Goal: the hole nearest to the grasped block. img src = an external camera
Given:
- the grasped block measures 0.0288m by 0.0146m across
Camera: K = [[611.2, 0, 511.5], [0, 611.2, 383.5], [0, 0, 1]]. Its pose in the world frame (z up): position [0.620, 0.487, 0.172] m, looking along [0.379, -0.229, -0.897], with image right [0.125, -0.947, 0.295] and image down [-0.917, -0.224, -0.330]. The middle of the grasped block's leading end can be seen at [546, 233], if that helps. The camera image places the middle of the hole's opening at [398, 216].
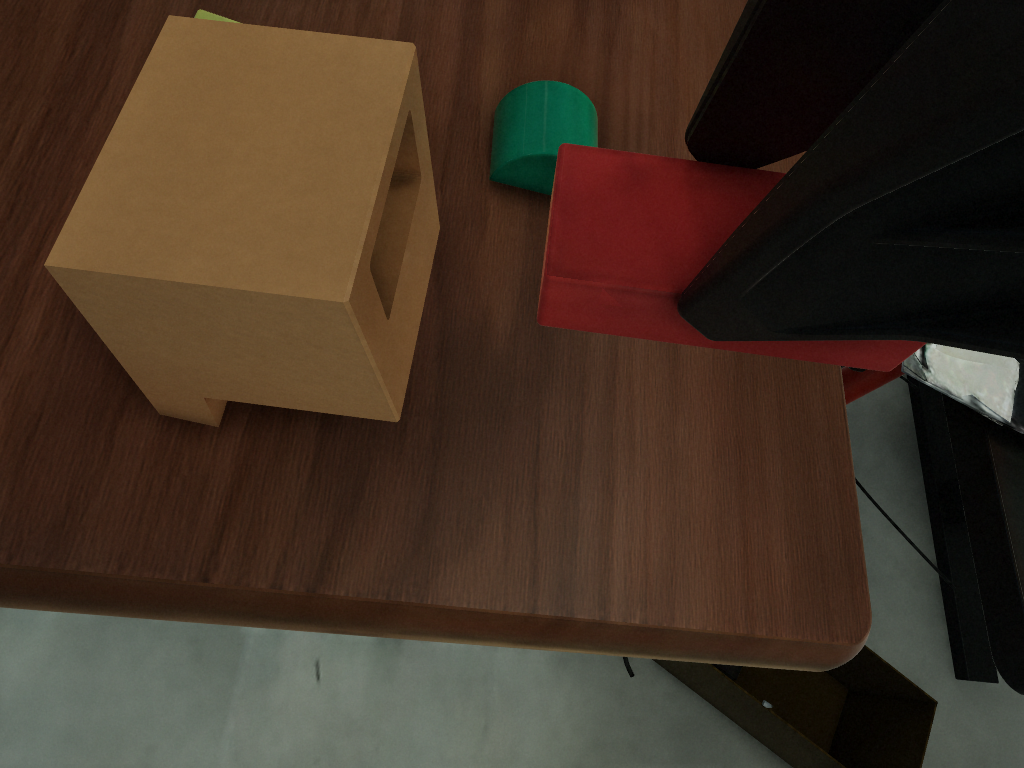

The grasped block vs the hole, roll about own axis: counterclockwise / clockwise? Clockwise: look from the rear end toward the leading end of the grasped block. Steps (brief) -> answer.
Across its leading end, its midline runs from [538, 303] to [553, 171]
Matched to the hole, that would run from [538, 307] to [554, 166]
So it's rolled about 4° clockwise
Final answer: Clockwise
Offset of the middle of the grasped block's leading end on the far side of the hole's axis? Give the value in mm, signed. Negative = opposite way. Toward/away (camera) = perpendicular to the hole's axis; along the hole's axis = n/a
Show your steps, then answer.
Leading end at [546, 233], hole at [398, 216]
Gap along the axis ≈ 25.0 mm
Pushed straight in, it lands at [399, 215]
Its miss has a component of 0.6 px away from the camera
Scale that way ≈ 1.39 px/mm
Offset = 0.6 / 1.39 = 0.4 mm
Final answer: 0.4
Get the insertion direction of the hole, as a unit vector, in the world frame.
[0.00, 0.96, -0.27]
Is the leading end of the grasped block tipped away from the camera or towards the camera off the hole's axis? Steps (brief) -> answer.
Leading end at [546, 233]
20 mm back along its center line: [664, 248]
If it were straight, that would be at [665, 247]
The difference has a component of 0.7 px away from the camera
At about 1.13 px/mm, that's 0.7 / 1.13 = 0.6 mm
Its rear end leans asin(0.6 / 20) = 2° that way, so its leading end points towards the camera
Final answer: Towards
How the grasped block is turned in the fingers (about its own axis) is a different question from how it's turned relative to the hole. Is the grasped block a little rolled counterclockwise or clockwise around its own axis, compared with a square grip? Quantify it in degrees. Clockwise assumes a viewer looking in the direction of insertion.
Clockwise, 9°
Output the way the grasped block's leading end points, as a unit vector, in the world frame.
[-0.01, 0.97, -0.24]
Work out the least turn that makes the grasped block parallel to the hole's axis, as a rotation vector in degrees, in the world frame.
[-2, 0, 0]
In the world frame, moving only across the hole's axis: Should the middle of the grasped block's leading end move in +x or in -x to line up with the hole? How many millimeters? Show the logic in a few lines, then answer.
Move down in the image ≈ 0.2 mm, along [-0.81, -0.16, -0.57]
Move away from the camera ≈ -0.5 mm, along [0.59, -0.22, -0.77]
x: 0.2 × -0.81 + -0.5 × 0.59 = -0.5 mm
Final answer: -x, 0.5 mm
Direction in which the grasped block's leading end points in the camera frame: [-0.99, -0.13, -0.01]
